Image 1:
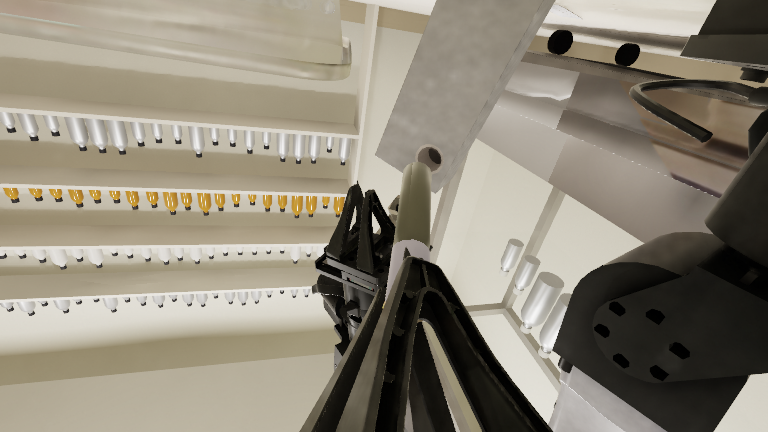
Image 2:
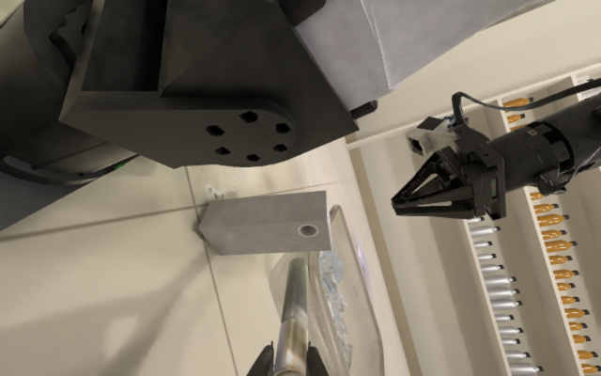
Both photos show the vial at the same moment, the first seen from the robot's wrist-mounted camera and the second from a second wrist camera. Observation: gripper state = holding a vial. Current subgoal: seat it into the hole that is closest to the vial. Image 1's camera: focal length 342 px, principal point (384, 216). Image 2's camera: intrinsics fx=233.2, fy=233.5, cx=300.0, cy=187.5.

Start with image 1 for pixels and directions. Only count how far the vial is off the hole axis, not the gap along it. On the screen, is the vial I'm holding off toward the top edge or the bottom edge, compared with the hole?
top
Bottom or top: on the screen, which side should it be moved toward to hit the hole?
bottom
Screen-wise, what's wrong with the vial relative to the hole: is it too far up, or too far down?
It's too far up on the screen.
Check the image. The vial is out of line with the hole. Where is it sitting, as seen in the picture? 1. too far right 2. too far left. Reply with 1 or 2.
1
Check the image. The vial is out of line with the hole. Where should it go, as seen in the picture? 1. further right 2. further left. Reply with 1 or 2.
2
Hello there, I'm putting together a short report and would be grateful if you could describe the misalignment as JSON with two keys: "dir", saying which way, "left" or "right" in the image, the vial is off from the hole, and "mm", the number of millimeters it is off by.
{"dir": "right", "mm": 7}
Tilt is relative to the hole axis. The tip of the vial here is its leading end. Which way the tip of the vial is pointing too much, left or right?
It points too much to the left.
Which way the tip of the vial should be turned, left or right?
It should be turned to the right.
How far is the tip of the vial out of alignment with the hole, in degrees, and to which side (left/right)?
21 degrees, left
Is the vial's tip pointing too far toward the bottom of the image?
No
